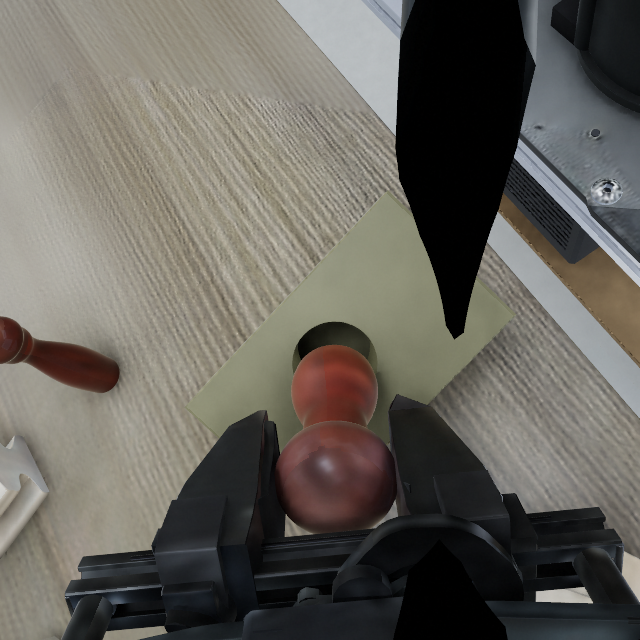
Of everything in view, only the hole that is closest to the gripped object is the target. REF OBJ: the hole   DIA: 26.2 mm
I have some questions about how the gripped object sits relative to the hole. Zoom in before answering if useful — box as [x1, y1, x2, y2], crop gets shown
[180, 230, 500, 550]
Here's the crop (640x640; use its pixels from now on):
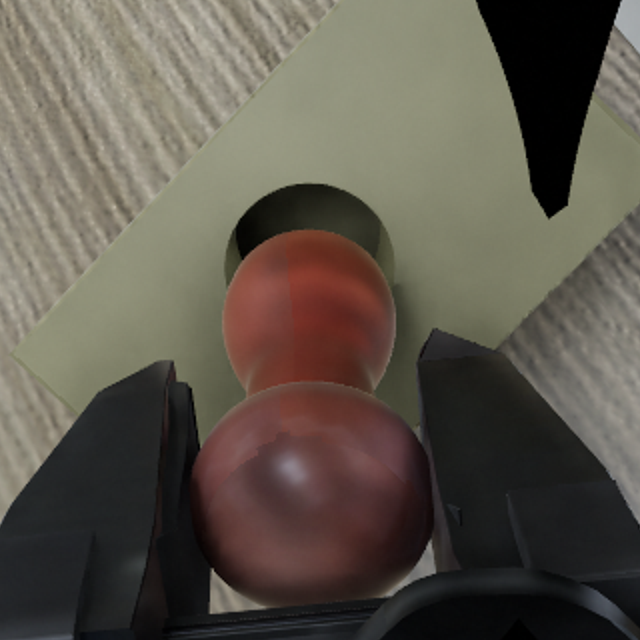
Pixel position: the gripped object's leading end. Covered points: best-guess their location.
(308, 299)
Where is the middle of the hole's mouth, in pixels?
(309, 267)
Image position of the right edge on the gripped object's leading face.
(389, 300)
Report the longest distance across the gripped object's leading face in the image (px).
161
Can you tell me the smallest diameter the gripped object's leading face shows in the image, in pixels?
142
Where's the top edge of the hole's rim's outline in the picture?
(309, 183)
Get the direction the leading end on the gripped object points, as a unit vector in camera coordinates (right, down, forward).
[0.01, -0.38, 0.92]
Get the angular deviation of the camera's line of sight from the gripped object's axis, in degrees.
28
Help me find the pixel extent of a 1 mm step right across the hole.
6.5
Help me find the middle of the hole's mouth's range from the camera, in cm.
18.4 cm
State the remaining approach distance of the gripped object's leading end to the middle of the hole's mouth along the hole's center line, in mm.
Unclear from nearly end-on: about 0 to 11 mm. A look from the side would help.
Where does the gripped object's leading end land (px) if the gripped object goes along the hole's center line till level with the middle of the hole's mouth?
(308, 290)
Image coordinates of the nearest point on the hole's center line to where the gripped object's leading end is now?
(310, 275)
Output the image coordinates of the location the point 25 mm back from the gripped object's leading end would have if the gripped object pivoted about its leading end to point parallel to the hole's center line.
(310, 342)
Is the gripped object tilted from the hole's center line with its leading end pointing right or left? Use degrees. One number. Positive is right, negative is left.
0
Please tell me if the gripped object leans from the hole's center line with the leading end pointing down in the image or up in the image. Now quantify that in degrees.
16 degrees up
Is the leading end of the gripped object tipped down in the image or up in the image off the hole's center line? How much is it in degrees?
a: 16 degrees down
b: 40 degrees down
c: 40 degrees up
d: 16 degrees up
d
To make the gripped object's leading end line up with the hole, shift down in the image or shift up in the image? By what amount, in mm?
3.6 mm up
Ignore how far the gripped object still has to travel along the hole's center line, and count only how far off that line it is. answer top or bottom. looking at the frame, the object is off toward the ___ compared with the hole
bottom
